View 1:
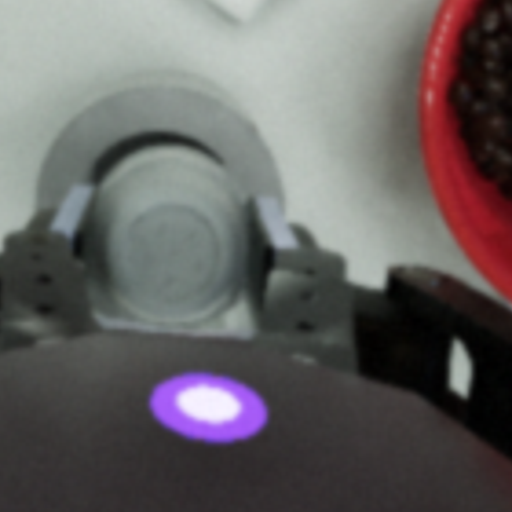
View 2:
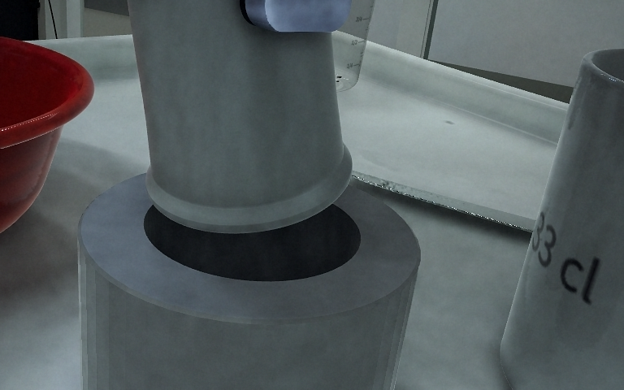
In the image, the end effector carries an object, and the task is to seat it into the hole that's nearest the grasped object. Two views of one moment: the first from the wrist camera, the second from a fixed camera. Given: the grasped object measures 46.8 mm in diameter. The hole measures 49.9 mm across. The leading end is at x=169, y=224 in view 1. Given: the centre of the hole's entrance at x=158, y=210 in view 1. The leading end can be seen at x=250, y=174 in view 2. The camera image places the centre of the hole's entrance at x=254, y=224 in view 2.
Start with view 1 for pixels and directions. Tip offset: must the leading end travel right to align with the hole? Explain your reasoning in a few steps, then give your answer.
Leading end at x=169, y=224, hole at x=158, y=210
Gap along the axis ≈ 11.1 mm
Pushed straight in, it lands at x=169, y=213
Its miss has a component of 11.3 px right
Scale that way ≈ 3.23 px/mm
Offset = 11.3 / 3.23 = 3.5 mm
Final answer: no
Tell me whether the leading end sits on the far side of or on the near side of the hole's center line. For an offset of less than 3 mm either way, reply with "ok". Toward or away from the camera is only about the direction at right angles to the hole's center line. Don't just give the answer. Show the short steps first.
View 1: leading end at x=169, y=224, hole at x=158, y=210
View 2: leading end at x=250, y=174, hole at x=254, y=224
Let g be the gap along the axis, d the offset away from view 1's camera, and s the offset to the right in view 1
s ≈ 3.5 mm
In view 1 it looks 3.7 mm out along the axis: 0.29 g + 0.96 d - 0.02 s = 3.7
In view 2 it looks 11.3 mm out along the axis: 0.89 g + 0.3 d + 0.33 s = 11.3
Solving: g = 11.2 mm, d = 0.5 mm
Final answer: ok
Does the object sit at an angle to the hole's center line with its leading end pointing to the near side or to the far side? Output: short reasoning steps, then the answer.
If it were straight, the object would be seen about 18° from end-on
It's seen about 4° from end-on
Its tail end leans 18 - 4 = 14° to the near side, so its leading end points to the far side
Final answer: far side
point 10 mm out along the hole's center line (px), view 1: x=157, y=220
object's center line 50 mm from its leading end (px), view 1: x=170, y=241
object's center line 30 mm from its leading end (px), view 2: x=235, y=50
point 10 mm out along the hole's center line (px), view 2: x=257, y=185
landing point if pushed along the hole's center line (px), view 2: x=246, y=218
